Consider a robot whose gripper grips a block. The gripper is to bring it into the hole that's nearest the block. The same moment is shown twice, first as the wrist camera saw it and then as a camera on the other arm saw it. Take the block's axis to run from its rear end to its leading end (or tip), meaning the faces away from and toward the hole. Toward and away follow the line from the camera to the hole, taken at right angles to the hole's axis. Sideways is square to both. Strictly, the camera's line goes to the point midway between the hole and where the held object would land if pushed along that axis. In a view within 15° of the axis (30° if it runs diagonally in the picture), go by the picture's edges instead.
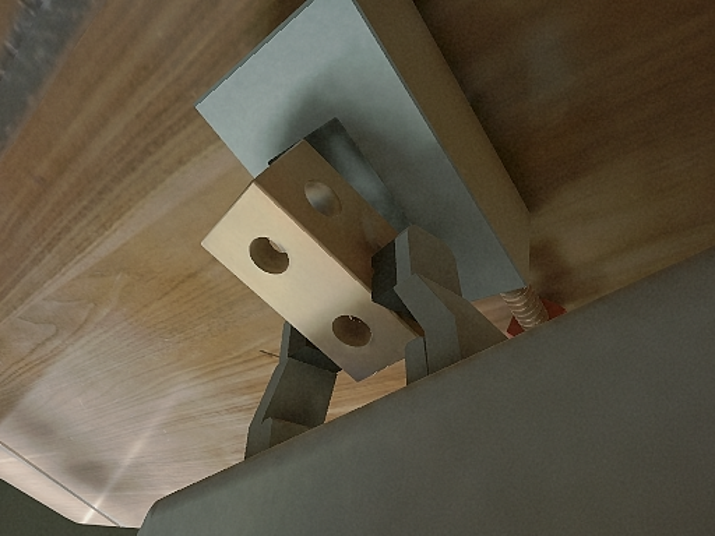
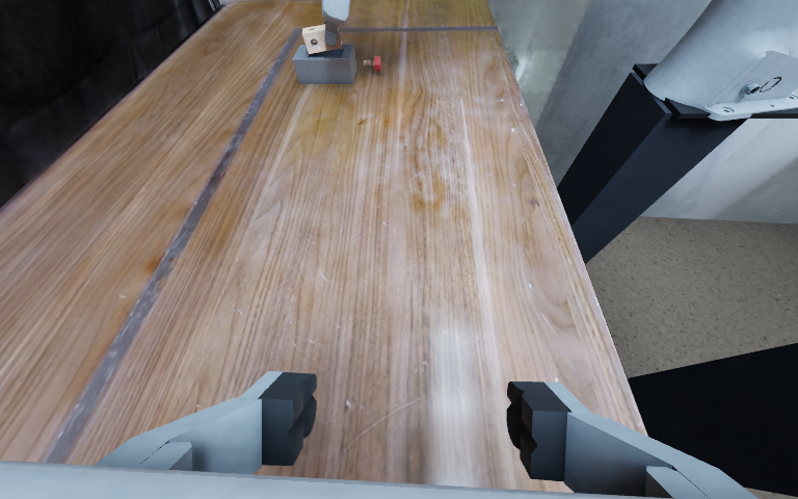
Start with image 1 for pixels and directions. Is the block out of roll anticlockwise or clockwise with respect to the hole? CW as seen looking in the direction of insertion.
Anticlockwise

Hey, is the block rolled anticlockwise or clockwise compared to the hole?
Anticlockwise

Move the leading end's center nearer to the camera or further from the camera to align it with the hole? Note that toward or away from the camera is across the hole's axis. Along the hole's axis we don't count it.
Nearer

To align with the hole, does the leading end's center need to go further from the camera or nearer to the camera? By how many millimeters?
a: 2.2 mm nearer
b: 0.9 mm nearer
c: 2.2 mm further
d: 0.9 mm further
a

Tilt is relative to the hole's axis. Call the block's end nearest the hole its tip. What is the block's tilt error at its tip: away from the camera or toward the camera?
The tip is off by 4° away from the camera.

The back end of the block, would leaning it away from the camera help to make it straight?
Yes

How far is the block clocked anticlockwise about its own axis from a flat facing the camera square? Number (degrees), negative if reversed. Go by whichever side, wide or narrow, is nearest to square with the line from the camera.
-14

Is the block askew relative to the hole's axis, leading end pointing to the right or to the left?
Right

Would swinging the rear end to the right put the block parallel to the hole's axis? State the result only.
Yes
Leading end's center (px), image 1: (348, 237)
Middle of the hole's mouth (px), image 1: (358, 218)
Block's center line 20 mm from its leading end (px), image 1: (325, 273)
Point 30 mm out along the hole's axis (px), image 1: (326, 277)
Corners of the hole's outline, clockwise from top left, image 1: (266, 162), (336, 116), (445, 272), (374, 295)
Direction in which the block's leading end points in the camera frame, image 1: [0.31, -0.56, 0.77]
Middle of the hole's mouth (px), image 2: (326, 53)
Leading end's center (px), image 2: (325, 48)
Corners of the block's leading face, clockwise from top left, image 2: (308, 48), (341, 42), (342, 48), (308, 54)
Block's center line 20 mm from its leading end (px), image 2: (321, 34)
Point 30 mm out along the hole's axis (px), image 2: (321, 33)
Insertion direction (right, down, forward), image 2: [0.02, 0.54, 0.84]
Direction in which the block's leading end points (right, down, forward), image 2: [0.10, 0.58, 0.81]
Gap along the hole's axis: 8.2 mm
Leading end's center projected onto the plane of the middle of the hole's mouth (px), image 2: (326, 53)
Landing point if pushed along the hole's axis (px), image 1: (355, 223)
